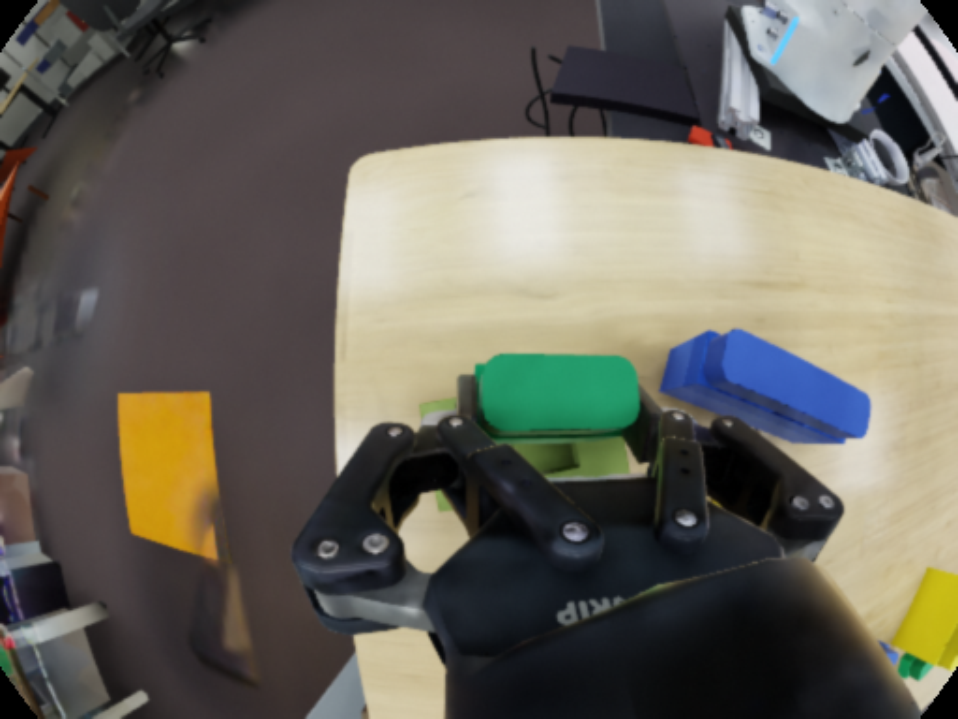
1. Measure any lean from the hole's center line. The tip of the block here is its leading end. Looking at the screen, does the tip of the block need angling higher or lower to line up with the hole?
Higher
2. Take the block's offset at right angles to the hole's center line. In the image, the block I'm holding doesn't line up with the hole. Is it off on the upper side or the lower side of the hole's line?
upper
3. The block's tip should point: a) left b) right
b
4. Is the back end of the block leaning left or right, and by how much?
Right, 7°
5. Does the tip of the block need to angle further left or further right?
Further right
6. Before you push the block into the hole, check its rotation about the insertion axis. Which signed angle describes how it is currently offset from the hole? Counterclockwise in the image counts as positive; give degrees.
-11°
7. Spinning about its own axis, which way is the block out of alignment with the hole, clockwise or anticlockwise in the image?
It's out clockwise.
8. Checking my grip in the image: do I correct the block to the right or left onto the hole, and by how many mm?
Left, 10.6 mm
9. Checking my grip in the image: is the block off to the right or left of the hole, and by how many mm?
Right, 10.6 mm
